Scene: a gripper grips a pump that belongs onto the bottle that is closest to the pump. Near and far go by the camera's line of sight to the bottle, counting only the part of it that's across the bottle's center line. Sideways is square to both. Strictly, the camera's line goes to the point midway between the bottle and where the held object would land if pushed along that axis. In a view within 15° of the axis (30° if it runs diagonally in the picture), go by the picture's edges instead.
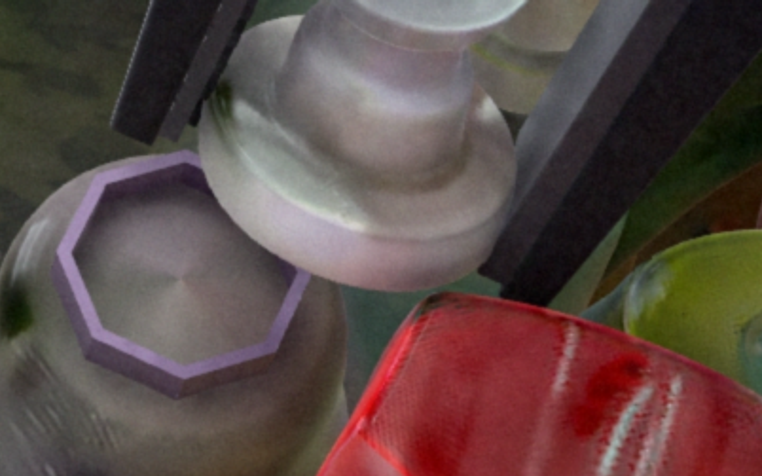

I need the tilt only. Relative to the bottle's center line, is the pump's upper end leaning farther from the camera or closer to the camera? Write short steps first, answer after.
Lower end at (349, 181)
20 mm back along its center line: (414, 24)
If it were straight, that would be at (394, 76)
The difference has a component of 63.2 px farther from the camera
At about 9.14 px/mm, that's 63.2 / 9.14 = 6.9 mm
Its upper end leans asin(6.9 / 20) = 20° that way, so its lower end points closer to the camera
Final answer: farther
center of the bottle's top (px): (184, 261)
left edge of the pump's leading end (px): (199, 121)
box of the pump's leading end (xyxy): [195, 72, 501, 295]
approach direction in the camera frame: [-0.14, 0.41, 0.90]
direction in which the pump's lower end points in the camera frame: [-0.25, 0.67, 0.70]
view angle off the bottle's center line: 29°
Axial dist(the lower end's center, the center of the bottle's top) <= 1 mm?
no
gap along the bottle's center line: 23.3 mm
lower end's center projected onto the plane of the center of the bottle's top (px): (301, 289)
